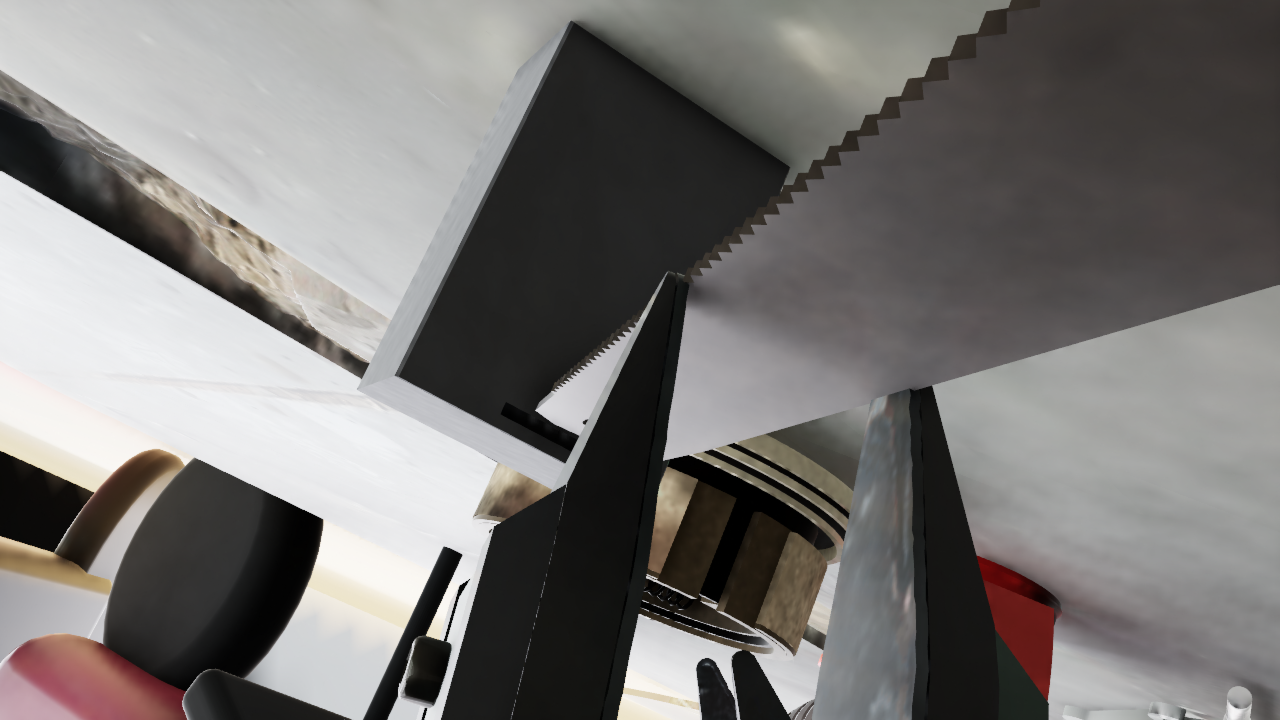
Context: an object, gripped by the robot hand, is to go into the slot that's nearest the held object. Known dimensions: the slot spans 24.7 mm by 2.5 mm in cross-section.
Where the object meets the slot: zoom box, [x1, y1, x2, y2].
[420, 120, 910, 610]
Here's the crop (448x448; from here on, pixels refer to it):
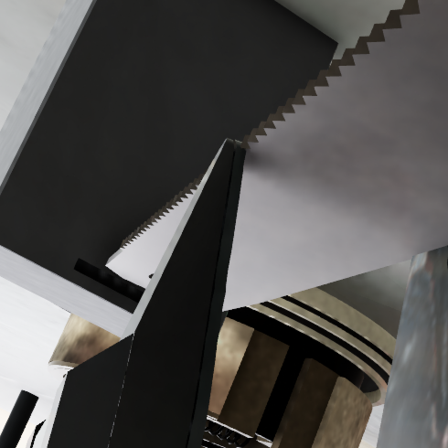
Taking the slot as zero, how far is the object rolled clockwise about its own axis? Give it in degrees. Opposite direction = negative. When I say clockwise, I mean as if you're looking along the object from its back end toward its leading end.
-1
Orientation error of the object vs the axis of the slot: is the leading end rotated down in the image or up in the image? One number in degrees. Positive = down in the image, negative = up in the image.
4
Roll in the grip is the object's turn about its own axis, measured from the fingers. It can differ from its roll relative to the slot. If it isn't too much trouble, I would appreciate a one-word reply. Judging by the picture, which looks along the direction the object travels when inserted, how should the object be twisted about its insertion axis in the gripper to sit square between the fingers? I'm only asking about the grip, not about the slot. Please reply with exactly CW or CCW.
CCW
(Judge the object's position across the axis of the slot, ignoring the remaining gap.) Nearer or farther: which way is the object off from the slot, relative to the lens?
Farther
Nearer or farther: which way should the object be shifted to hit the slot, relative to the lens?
Nearer
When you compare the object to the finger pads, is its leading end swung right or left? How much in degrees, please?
0°
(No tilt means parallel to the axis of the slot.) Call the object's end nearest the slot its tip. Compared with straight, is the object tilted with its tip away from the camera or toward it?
It's tilted with its tip away from the camera.
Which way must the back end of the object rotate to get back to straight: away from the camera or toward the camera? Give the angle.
Away from the camera, 12°
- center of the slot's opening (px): (127, 290)
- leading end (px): (155, 288)
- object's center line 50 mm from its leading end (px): (213, 259)
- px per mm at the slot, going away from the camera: 4.6
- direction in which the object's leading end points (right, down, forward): [-0.23, 0.15, 0.96]
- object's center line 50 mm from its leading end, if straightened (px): (278, 273)
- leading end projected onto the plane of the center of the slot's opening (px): (146, 289)
